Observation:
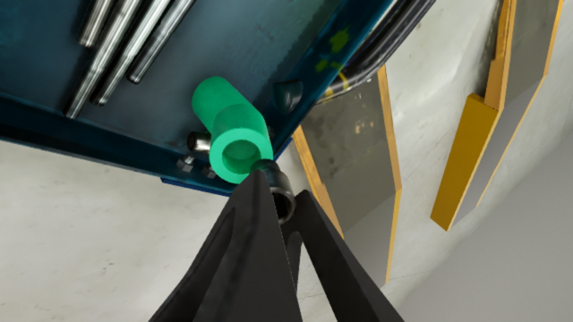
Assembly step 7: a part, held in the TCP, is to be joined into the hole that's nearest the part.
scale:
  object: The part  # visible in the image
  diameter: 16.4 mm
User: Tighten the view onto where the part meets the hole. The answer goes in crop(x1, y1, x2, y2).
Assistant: crop(190, 60, 330, 200)
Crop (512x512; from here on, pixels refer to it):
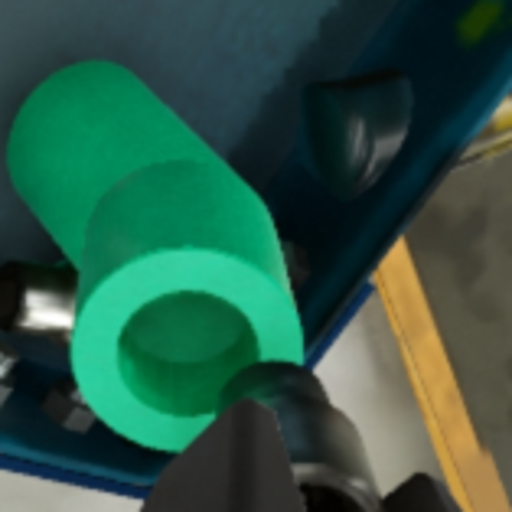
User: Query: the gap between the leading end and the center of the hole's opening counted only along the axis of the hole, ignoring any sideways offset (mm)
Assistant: 19.6
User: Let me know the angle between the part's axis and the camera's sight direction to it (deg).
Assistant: 31
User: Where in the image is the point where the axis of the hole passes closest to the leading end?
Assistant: (193, 437)
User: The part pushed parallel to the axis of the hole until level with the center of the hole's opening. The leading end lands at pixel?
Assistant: (257, 329)
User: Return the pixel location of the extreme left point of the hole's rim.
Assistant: (116, 364)
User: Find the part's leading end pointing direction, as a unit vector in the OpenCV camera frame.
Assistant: [-0.17, -0.47, 0.87]
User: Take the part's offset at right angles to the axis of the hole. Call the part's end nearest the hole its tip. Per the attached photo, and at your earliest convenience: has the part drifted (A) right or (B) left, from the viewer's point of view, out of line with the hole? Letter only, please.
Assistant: A
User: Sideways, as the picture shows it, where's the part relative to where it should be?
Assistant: Too far right
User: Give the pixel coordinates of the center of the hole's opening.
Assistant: (188, 355)
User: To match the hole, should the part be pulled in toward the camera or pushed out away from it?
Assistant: Pushed out
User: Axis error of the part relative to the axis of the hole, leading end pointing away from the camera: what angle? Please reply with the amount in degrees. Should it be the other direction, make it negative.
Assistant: 0
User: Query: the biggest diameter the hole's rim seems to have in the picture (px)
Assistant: 145
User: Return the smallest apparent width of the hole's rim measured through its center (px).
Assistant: 127
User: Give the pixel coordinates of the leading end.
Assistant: (271, 407)
